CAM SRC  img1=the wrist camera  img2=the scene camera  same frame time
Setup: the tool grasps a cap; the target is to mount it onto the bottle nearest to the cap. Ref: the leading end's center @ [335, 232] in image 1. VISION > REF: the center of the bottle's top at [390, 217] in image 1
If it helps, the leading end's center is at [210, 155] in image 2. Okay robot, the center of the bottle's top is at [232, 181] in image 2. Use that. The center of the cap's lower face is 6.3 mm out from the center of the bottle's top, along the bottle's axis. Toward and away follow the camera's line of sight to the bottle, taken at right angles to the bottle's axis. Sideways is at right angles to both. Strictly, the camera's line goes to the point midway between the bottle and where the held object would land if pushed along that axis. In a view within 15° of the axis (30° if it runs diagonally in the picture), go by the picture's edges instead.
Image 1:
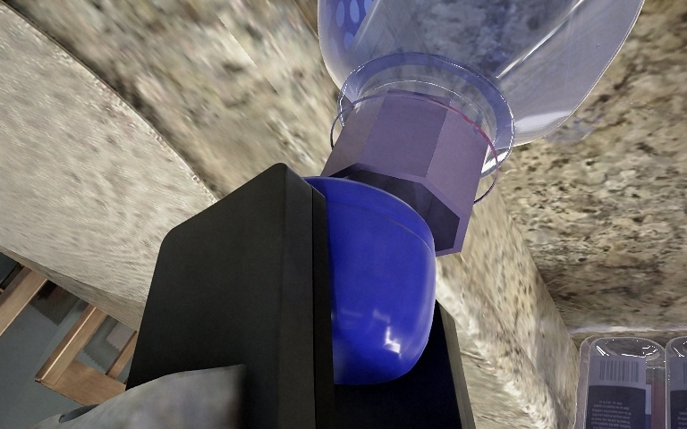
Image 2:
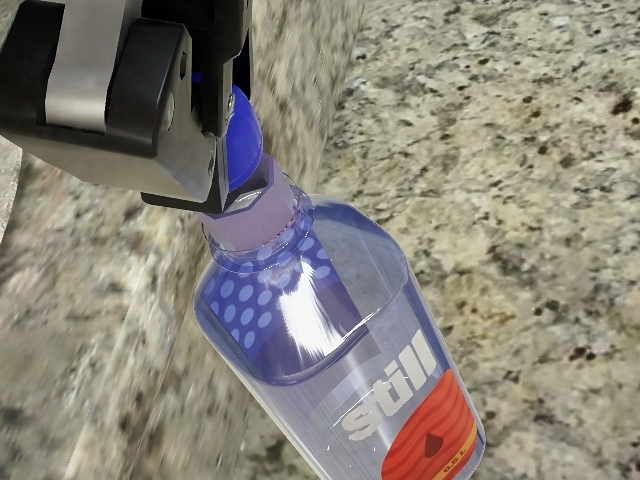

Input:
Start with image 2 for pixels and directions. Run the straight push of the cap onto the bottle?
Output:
No. Tilt the cap's tail end 4 degrees left and 11 degrees away from the camera, pivoting on its leading end. Shift the cap 1.3 mm right and 7.2 mm towards the camera. Then slide it straight on.

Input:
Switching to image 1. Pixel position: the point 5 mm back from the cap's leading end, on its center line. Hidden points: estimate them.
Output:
[330, 260]

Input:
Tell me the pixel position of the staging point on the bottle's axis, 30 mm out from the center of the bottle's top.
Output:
[326, 396]

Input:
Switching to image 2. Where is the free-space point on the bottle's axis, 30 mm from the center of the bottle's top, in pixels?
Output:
[185, 106]

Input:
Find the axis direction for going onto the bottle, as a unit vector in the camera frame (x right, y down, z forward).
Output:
[0.33, 0.59, 0.74]

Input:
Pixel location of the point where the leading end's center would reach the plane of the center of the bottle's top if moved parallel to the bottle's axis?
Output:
[219, 169]

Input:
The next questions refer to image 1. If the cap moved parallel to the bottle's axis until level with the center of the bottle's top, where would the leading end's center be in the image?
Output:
[348, 202]
